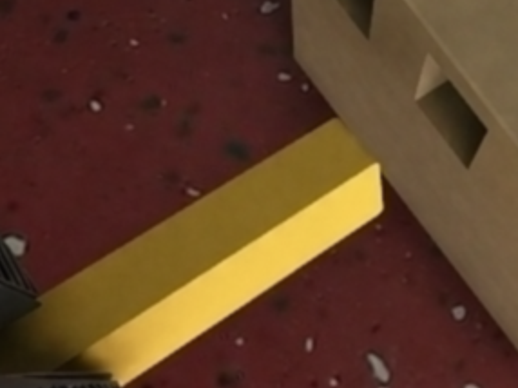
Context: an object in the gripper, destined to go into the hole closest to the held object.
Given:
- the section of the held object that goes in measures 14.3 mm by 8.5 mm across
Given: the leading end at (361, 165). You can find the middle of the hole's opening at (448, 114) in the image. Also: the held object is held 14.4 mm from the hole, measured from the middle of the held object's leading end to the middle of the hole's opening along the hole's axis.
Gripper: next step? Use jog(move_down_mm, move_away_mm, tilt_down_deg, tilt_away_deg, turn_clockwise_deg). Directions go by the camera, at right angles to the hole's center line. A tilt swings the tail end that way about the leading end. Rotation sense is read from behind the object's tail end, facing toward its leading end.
jog(0.7, 1.6, 1, 3, 13)

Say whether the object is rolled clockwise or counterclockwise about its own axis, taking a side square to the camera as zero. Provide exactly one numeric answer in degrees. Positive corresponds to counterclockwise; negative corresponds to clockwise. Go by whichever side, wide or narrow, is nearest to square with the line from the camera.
26
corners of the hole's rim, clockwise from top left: (427, 51), (488, 129), (467, 170), (414, 100)
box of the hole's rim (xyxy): [414, 51, 488, 170]
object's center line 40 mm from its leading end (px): (73, 349)
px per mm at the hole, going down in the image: 7.2
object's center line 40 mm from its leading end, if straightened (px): (76, 351)
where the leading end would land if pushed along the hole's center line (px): (448, 108)
